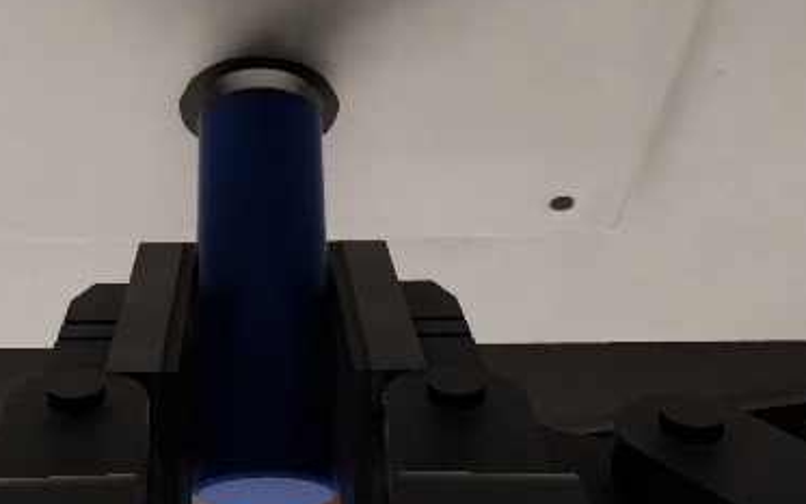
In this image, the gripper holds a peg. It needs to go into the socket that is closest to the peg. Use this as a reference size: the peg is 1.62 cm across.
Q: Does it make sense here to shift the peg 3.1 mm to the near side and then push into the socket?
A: Not yet. That move goes the wrong way. Tilt the peg's rear end 7.8° to the near side, pivoting on its leading end. Shift the peg 3.1 mm to the far side. Then slide it straight in.
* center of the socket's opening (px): [259, 109]
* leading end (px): [259, 116]
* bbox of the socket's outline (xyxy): [196, 68, 322, 146]
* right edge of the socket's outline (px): [323, 108]
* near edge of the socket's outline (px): [258, 68]
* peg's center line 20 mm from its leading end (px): [261, 256]
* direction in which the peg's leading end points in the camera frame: [-0.01, -0.83, 0.55]
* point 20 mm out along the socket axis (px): [261, 234]
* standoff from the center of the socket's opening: 3.7 mm
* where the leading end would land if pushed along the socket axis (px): [259, 94]
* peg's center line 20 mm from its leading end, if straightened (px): [261, 246]
